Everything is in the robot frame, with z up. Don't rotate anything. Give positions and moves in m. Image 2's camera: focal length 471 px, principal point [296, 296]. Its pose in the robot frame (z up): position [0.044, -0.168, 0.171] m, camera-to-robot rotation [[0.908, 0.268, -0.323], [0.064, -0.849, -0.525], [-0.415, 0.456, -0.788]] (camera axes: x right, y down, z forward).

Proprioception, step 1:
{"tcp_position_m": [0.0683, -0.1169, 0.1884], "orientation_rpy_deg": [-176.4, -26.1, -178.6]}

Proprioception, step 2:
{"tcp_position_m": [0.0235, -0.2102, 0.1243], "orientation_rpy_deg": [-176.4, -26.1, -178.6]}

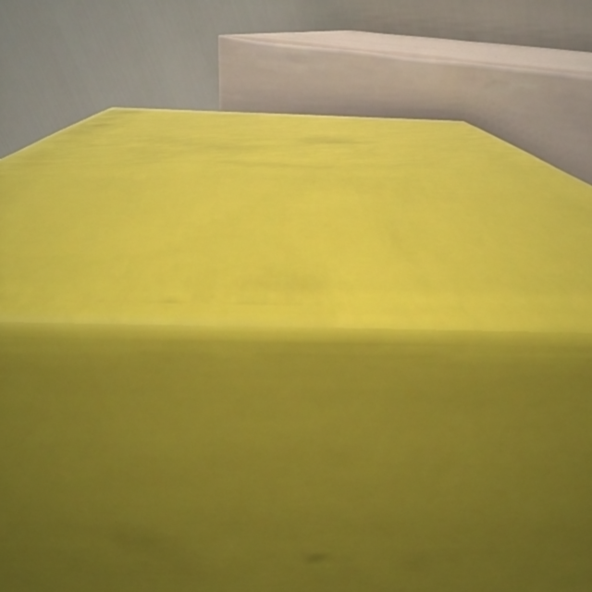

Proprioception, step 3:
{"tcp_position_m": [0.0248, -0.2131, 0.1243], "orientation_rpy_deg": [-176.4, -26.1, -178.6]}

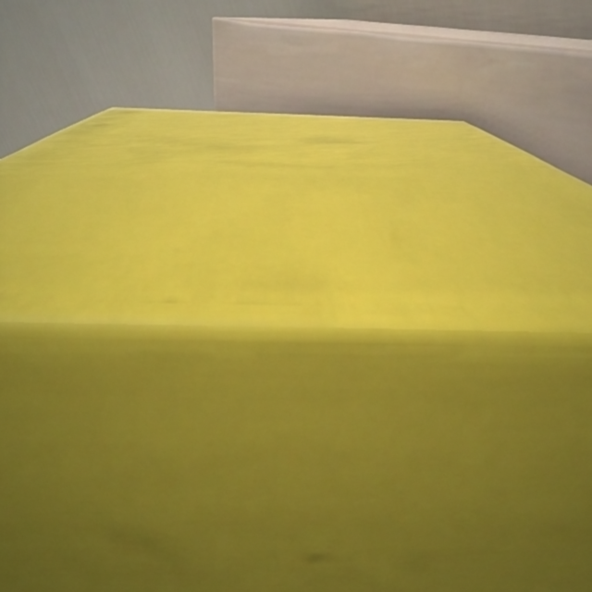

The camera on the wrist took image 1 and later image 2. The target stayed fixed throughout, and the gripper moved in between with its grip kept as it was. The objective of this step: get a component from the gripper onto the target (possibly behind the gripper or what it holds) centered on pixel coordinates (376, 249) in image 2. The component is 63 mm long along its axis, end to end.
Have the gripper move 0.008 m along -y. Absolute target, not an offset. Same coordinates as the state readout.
[0.0248, -0.2211, 0.1243]

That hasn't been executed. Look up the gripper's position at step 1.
[0.0683, -0.1169, 0.1884]
